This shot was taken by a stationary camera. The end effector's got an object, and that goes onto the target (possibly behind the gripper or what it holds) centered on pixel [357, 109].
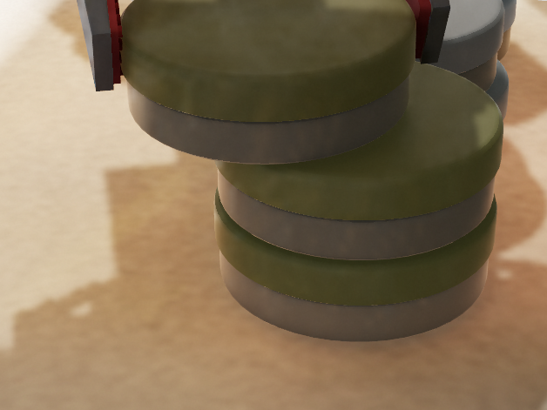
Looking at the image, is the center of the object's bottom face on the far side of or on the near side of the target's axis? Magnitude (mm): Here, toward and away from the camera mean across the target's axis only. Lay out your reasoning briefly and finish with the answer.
Lower end at (268, 99), target at (357, 109)
Gap along the axis ≈ 1.3 mm
Pushed straight on, it lands at (268, 103)
Its miss has a component of 5.4 px to the far side
Scale that way ≈ 1.58 px/mm
Offset = 5.4 / 1.58 = 3.4 mm
=> Far side, 3.4 mm
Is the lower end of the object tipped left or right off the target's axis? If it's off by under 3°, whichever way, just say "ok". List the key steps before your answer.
Lower end at (268, 99)
20 mm back along its center line: (267, 31)
If it were straight, that would be at (268, 31)
The difference has a component of 1.0 px left
At about 3.75 px/mm, that's 1.0 / 3.75 = 0.3 mm
Its tail end leans asin(0.3 / 20) = 1° that way, so its lower end points right
=> ok
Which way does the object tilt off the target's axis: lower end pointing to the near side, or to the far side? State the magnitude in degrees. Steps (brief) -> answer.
If it were straight, the object would be seen about 65° from end-on
It's seen about 64° from end-on
Its tail end leans 65 - 64 = 1° to the near side, so its lower end points to the far side
=> Far side, 1°
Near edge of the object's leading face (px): (263, 167)
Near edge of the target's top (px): (360, 178)
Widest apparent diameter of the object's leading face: 279 px
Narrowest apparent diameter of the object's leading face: 125 px
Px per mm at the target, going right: 3.7
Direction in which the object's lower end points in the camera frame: [0.02, 0.87, 0.49]
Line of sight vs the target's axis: 64°
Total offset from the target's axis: 24.3 mm
